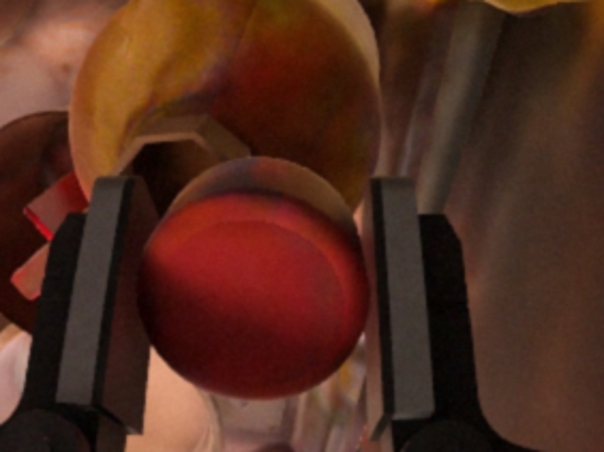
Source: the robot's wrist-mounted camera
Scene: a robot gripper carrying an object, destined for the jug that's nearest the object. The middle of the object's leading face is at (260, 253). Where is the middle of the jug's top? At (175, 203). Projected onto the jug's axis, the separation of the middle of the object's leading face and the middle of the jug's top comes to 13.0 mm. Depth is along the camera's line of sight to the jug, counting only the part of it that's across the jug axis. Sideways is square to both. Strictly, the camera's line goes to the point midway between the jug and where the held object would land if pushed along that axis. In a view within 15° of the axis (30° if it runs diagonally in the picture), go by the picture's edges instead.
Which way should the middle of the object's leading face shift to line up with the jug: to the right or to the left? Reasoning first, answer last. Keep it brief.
Leading end at (260, 253), jug at (175, 203)
Gap along the axis ≈ 13.0 mm
Pushed straight on, it lands at (265, 227)
Its miss has a component of 92.9 px to the right
Scale that way ≈ 5.09 px/mm
Offset = 92.9 / 5.09 = 18.3 mm
Answer: left
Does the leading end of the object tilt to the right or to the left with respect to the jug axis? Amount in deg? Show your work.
Leading end at (260, 253)
20 mm back along its center line: (251, 303)
If it were straight, that would be at (249, 307)
The difference has a component of 0.5 px to the right
At about 6.68 px/mm, that's 0.5 / 6.68 = 0.1 mm
Its tail end leans asin(0.1 / 20) = 0° that way
Answer: 0°
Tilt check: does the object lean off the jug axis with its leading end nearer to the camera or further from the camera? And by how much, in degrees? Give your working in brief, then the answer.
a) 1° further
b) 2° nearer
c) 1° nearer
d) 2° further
If it were straight, the object would be seen about 24° from end-on
It's seen about 22° from end-on
Its tail end leans 24 - 22 = 2° nearer to the camera, so its leading end points further from the camera
Answer: d
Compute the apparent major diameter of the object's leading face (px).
200 px
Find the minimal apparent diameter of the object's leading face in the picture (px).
184 px
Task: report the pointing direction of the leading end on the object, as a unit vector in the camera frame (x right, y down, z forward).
[-0.02, -0.30, 0.95]
